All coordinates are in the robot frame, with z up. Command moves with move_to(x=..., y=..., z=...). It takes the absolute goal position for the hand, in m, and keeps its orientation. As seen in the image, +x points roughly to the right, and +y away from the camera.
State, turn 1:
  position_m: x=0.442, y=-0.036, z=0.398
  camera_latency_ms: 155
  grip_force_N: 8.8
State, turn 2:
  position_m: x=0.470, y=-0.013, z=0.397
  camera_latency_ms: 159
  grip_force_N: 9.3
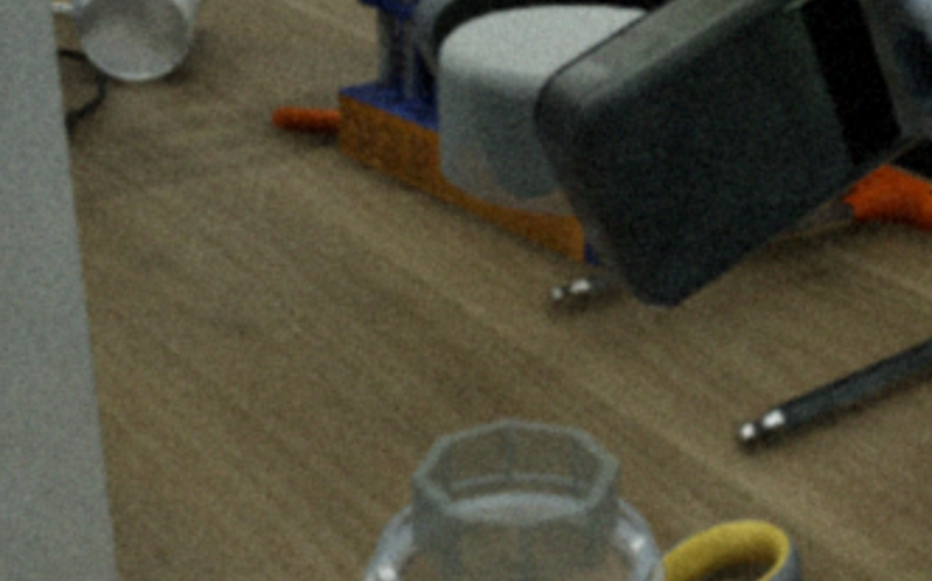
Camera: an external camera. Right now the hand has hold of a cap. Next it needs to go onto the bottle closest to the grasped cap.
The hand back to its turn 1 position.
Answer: move_to(x=0.442, y=-0.036, z=0.398)

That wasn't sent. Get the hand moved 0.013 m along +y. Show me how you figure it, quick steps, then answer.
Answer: Now at x=0.470, y=-0.013, z=0.397
Move by x=0.000, y=0.013, z=0.000
x: 0.470 + 0.000 = 0.470
y: -0.013 + 0.013 = 0.000
z: 0.397 + 0.000 = 0.397
Final answer: move_to(x=0.470, y=0.000, z=0.397)
